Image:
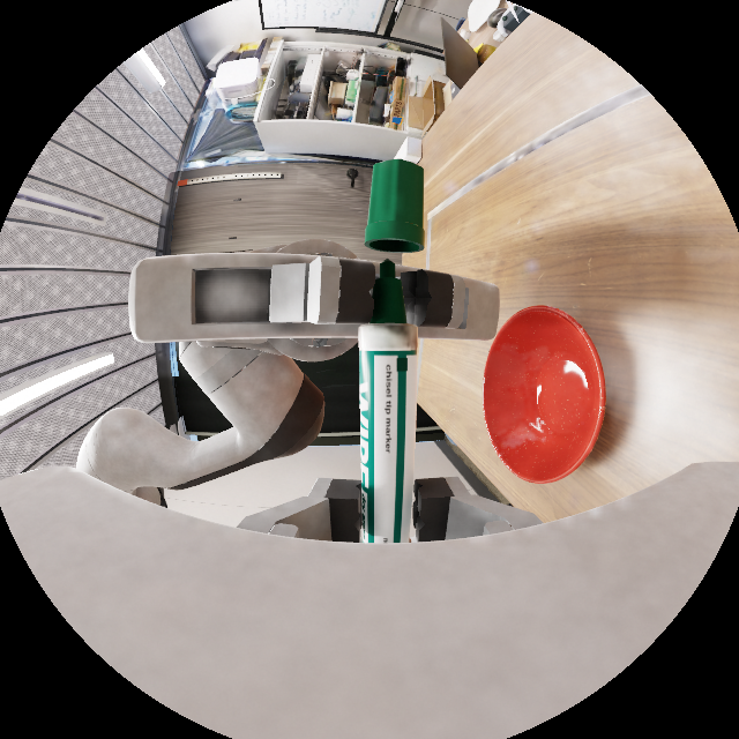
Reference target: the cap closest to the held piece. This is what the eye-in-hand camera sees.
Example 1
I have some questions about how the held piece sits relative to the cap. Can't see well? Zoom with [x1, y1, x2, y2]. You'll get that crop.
[300, 210, 460, 370]
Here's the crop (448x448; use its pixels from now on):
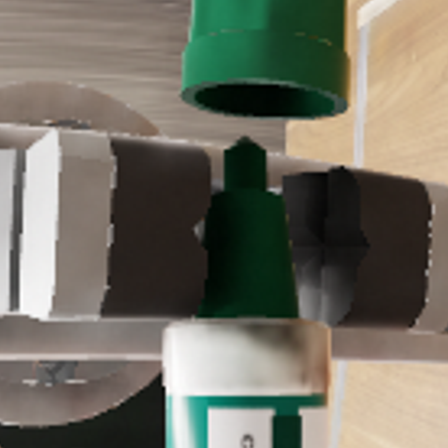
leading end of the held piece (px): (244, 134)
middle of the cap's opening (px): (264, 101)
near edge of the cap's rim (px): (266, 83)
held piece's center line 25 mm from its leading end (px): (247, 373)
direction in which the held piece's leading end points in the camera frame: [-0.01, -1.00, -0.09]
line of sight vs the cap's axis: 76°
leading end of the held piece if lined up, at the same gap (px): (262, 136)
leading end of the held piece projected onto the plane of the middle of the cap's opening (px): (246, 100)
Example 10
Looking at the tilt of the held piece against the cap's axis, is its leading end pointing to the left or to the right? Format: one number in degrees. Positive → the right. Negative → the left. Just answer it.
-4
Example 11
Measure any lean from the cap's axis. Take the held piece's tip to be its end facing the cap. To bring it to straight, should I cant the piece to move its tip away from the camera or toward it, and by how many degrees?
Tip toward the camera, 7°
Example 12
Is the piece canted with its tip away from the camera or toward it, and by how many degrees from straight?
Tip away from the camera, 7°
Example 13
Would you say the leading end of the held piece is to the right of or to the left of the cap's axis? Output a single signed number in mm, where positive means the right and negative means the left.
-2
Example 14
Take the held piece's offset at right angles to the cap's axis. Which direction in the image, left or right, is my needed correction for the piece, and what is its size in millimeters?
Right, 2 mm
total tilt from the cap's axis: 8°
